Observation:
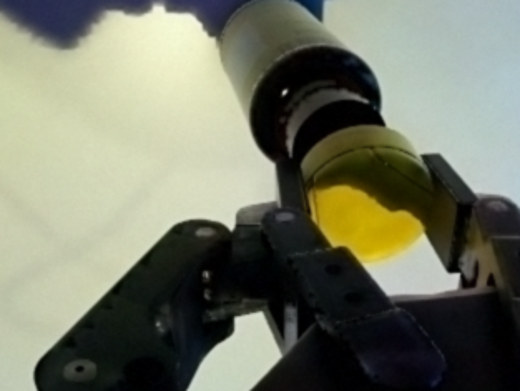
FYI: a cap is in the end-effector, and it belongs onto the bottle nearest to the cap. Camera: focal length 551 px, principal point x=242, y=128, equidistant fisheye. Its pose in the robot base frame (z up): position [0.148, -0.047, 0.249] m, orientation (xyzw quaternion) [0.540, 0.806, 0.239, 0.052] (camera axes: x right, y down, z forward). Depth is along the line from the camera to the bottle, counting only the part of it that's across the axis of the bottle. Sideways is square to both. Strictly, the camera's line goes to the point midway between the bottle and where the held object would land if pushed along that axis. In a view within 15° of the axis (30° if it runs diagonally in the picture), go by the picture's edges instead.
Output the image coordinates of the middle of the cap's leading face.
x=359, y=180
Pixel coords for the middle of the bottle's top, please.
x=340, y=146
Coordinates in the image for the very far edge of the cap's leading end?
x=385, y=219
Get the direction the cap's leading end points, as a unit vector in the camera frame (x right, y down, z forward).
[-0.02, -0.52, 0.85]
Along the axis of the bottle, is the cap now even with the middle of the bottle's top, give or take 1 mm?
no
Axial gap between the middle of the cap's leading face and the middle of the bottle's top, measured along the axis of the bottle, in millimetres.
11.8 mm
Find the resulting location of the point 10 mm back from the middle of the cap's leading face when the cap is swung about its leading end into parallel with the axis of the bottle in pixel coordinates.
x=371, y=198
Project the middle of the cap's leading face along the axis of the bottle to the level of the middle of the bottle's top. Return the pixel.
x=346, y=161
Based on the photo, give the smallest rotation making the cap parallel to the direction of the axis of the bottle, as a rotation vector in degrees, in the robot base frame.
[-6, -8, 0]
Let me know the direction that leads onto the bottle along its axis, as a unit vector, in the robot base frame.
[0.00, 0.00, -1.00]
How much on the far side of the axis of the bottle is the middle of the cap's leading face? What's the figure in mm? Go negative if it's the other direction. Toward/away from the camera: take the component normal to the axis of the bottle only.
6.3
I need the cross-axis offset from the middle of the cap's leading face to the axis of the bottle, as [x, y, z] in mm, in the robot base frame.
[-4.2, -4.8, 0.0]
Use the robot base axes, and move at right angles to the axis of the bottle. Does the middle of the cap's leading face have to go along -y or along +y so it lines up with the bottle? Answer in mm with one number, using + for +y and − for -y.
-4.8
